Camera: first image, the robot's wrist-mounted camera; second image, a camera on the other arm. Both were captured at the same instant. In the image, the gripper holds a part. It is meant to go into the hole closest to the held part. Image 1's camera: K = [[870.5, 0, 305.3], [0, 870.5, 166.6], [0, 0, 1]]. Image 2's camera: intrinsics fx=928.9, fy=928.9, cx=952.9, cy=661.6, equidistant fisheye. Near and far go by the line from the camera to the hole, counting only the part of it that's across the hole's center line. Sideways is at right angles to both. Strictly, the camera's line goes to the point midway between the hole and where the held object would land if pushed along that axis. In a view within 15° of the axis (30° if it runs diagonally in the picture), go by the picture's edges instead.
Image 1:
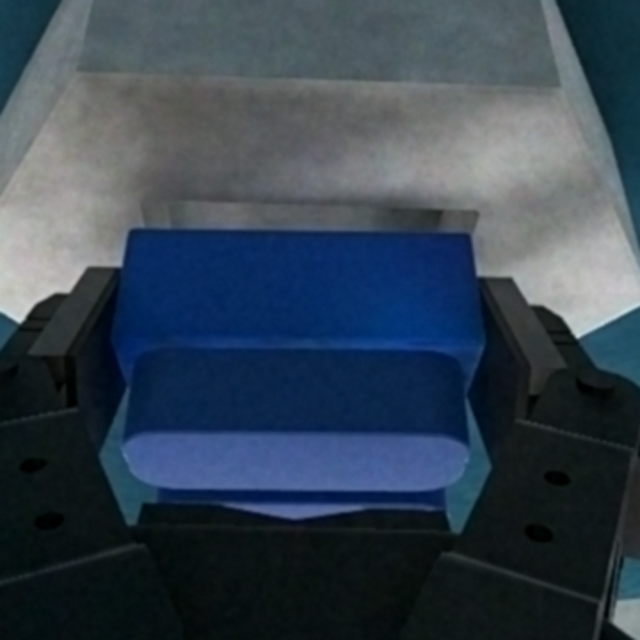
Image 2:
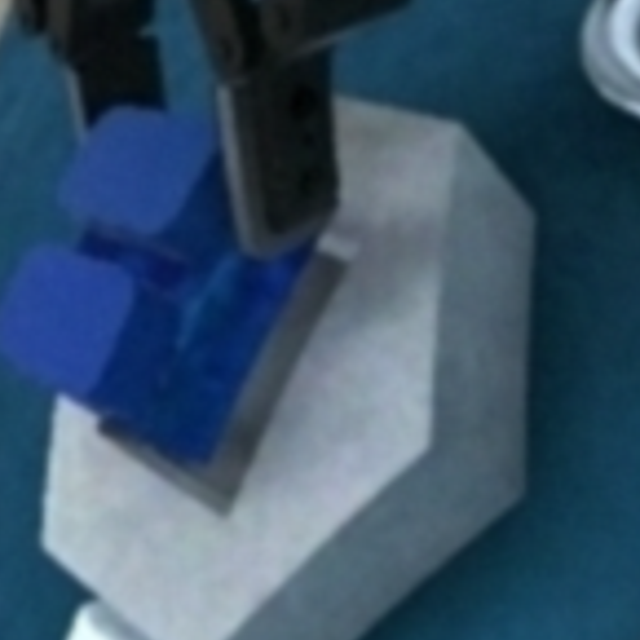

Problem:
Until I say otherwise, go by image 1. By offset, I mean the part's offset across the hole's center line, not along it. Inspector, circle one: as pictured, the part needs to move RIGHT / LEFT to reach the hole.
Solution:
Right
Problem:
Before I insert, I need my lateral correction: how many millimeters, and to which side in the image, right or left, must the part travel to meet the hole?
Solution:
0.9 mm, right
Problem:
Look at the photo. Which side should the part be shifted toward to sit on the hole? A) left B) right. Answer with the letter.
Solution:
B
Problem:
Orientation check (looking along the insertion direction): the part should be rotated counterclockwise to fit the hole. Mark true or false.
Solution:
False
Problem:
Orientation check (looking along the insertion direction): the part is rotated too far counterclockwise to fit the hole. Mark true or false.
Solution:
True
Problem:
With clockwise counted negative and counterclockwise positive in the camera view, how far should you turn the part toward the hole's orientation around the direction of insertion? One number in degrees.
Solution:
-2°
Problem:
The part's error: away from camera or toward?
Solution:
Toward the camera.
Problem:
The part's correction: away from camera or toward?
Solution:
Away from the camera.
